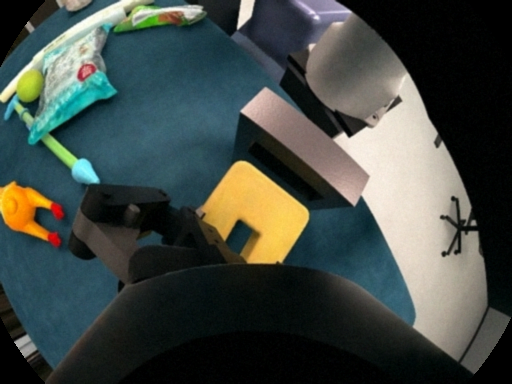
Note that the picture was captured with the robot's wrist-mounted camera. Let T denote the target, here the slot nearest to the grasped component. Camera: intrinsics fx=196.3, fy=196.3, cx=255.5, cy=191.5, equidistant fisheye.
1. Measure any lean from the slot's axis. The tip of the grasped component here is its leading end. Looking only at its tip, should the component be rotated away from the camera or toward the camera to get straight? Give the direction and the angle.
Away from the camera, 2°

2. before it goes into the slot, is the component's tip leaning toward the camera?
yes

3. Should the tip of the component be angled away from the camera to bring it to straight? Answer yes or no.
yes
